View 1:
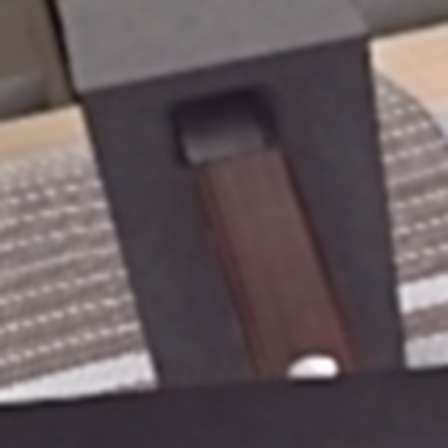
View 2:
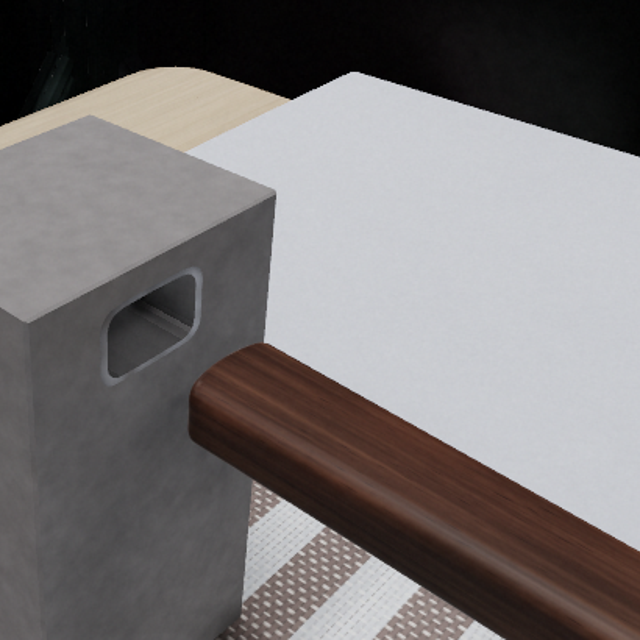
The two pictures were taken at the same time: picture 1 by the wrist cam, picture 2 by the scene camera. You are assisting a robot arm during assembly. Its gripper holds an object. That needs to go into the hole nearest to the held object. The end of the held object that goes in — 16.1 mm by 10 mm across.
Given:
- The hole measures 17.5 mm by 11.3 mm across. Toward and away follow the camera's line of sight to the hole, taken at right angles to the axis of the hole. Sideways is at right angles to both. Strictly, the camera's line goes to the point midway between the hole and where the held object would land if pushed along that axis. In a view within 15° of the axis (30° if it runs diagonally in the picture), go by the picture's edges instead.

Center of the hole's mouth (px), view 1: [224, 125]
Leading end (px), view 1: [243, 178]
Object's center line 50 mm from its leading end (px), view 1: [301, 354]
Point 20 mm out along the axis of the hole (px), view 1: [244, 181]
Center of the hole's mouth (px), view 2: [152, 325]
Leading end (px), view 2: [217, 383]
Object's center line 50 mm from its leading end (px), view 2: [580, 601]
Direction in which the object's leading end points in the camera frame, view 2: [-0.67, -0.38, 0.63]
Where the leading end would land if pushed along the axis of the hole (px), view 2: [155, 347]
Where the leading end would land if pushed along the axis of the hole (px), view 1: [232, 147]

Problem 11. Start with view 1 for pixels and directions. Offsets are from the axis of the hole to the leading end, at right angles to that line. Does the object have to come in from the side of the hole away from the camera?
Yes

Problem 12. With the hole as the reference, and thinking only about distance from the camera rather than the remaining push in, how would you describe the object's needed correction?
Closer to the camera

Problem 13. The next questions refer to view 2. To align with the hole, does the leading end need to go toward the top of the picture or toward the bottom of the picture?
Up

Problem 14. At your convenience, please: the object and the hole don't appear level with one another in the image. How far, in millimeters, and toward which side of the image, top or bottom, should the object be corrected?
Toward the top, 2.6 mm
